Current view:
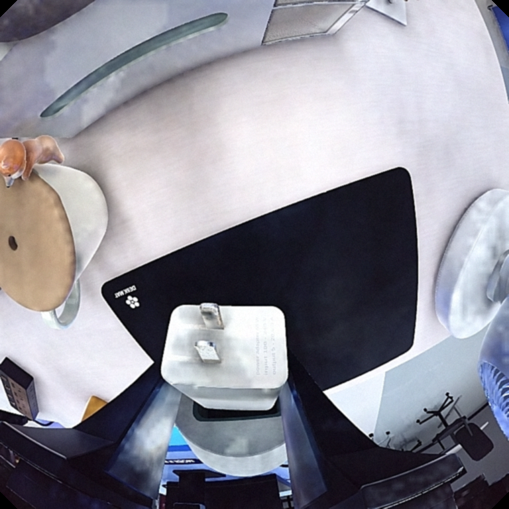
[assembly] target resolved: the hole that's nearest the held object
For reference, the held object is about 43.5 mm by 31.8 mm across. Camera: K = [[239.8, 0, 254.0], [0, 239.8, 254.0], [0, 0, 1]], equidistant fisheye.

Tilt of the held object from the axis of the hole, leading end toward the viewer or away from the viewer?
Away
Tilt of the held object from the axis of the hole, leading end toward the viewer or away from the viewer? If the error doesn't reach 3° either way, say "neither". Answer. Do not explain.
Away
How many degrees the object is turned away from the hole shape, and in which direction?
6° clockwise
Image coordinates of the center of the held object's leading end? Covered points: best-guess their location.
(237, 384)
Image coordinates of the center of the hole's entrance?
(239, 391)
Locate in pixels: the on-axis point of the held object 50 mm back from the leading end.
(229, 358)
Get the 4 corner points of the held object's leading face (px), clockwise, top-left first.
(203, 358), (273, 359), (275, 410), (199, 407)
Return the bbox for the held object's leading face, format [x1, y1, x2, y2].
[199, 358, 275, 410]
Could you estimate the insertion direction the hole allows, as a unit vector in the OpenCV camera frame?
[0.03, 0.92, 0.39]
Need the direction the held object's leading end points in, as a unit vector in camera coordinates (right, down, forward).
[0.01, 0.69, 0.73]
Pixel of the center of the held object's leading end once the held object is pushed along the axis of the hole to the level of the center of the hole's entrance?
(238, 390)
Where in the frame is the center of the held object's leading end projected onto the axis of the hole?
(238, 384)
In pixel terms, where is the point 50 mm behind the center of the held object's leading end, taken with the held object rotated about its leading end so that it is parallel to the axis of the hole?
(229, 320)
